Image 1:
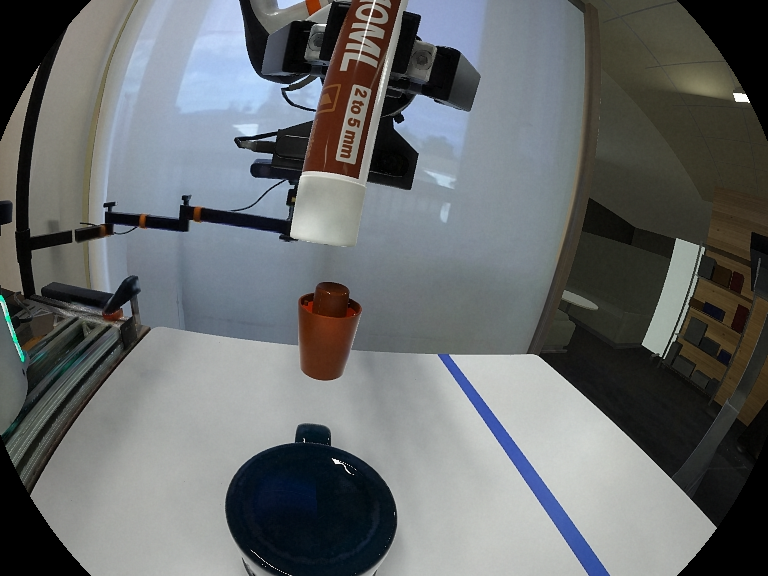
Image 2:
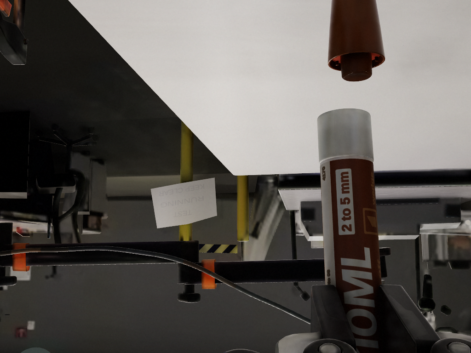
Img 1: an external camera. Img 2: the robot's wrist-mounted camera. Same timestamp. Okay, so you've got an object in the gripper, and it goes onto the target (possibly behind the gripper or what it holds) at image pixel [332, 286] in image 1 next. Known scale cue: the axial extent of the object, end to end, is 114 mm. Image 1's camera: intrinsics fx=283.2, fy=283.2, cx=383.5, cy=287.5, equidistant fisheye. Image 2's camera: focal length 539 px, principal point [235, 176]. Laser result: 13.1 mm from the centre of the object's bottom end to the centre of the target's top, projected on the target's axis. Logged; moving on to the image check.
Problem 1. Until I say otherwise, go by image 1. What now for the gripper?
Swing the object's rear end 5 deg toward the viewer, pivoting on its leading end. Move the object 5 mm to the right and 2 mm away from the viewer. Then push it straight on.
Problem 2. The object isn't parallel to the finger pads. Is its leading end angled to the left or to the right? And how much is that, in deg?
0 deg
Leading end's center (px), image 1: [322, 241]
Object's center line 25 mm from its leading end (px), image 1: [340, 149]
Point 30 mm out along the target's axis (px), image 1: [351, 181]
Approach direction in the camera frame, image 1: [-0.20, 0.93, 0.30]
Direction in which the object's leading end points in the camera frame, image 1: [-0.18, 0.96, 0.21]
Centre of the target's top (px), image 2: [356, 77]
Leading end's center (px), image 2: [343, 117]
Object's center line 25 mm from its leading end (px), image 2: [347, 189]
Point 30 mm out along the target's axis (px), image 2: [361, 165]
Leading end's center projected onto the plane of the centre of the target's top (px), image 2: [341, 80]
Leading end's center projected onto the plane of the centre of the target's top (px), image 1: [316, 287]
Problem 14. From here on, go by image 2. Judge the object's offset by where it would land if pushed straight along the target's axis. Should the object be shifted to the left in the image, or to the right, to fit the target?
It should be shifted to the right.
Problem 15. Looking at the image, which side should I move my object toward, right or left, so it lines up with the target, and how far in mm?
Right, 5 mm
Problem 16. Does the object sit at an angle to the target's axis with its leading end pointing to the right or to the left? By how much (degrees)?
Left, 1 deg
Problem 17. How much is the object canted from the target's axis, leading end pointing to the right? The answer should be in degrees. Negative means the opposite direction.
-1
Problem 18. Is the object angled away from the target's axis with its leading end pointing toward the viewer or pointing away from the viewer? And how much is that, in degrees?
Away, 5 deg
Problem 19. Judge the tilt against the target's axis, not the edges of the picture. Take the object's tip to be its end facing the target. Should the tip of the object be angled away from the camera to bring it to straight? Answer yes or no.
no
